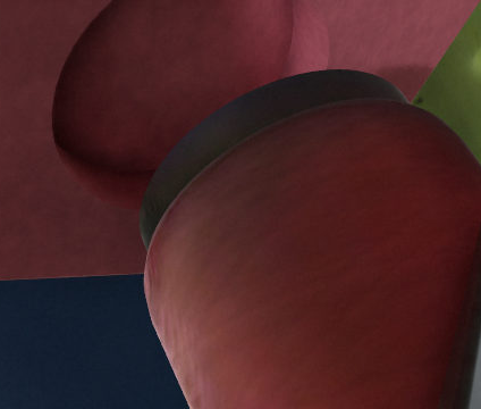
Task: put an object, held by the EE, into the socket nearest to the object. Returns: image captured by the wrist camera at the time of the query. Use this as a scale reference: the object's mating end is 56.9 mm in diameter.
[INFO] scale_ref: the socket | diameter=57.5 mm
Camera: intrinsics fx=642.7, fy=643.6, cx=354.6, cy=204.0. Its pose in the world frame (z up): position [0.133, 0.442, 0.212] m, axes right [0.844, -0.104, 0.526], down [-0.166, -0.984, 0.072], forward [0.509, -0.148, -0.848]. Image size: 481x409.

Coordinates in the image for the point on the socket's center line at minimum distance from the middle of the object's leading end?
x=281, y=186
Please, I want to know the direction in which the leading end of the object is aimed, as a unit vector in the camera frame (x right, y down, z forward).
[-0.46, -0.73, 0.50]
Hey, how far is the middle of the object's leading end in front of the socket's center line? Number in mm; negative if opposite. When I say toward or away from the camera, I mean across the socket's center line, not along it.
-1
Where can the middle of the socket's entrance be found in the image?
x=206, y=98
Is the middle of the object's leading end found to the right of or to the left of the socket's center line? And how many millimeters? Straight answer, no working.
right, 1 mm
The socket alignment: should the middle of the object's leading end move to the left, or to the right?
left
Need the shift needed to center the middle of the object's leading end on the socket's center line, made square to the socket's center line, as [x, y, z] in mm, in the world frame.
[-1.2, 0.2, 0.4]
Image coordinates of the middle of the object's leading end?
x=287, y=186
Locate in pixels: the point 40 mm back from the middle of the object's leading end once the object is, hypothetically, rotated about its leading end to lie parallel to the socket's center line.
x=435, y=360
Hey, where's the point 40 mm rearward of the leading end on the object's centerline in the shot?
x=400, y=386
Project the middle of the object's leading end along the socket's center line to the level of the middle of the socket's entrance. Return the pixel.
x=212, y=98
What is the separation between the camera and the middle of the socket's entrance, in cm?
13.0 cm
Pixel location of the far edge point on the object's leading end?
x=332, y=240
